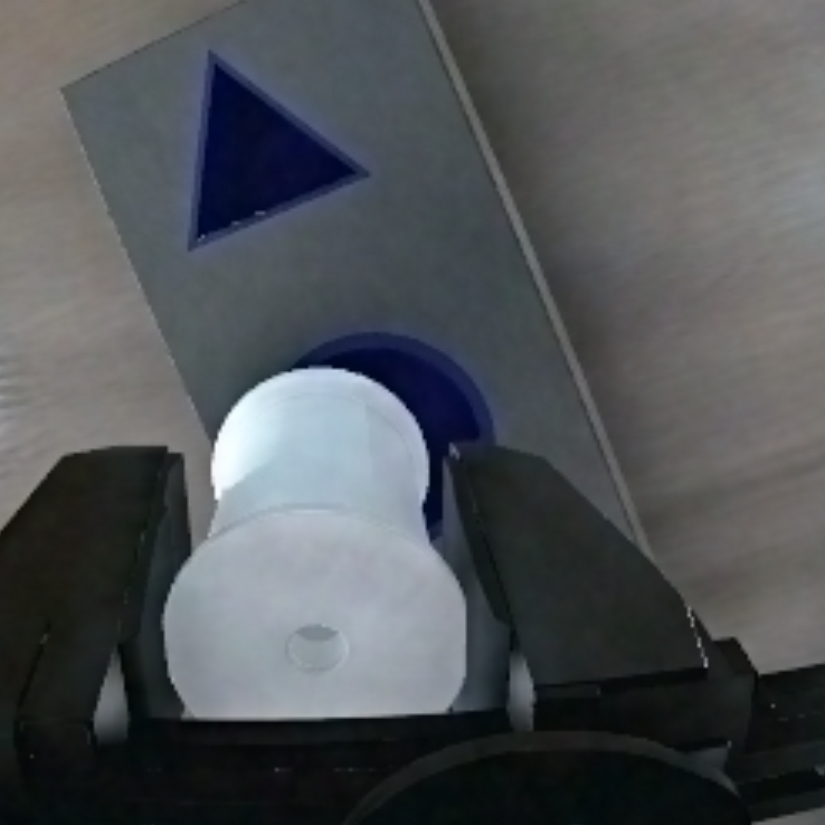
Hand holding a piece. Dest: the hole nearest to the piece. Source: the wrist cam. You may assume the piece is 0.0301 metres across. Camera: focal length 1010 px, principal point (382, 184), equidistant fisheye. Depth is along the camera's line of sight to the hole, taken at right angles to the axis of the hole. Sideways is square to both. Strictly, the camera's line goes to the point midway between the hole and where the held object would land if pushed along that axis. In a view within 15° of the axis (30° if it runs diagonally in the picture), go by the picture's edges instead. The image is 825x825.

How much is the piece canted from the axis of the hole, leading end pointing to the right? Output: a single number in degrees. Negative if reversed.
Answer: -9
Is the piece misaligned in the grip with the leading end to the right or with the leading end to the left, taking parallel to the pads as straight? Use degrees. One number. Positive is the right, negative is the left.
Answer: 1
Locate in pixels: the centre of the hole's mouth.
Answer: (378, 445)
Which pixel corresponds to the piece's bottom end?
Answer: (320, 469)
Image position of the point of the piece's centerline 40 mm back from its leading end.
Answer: (317, 605)
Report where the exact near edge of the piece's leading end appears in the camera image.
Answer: (360, 374)
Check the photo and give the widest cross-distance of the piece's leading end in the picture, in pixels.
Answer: 214 px
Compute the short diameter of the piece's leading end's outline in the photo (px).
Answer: 196 px
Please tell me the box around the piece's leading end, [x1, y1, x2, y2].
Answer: [214, 367, 427, 563]
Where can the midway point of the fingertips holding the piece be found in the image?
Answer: (315, 525)
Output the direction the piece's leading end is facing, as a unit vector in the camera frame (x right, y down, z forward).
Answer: [-0.05, -0.09, 0.99]
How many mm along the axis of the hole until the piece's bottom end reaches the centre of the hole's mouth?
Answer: 11.9 mm
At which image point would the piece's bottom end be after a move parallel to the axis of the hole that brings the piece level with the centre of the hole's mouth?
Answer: (334, 441)
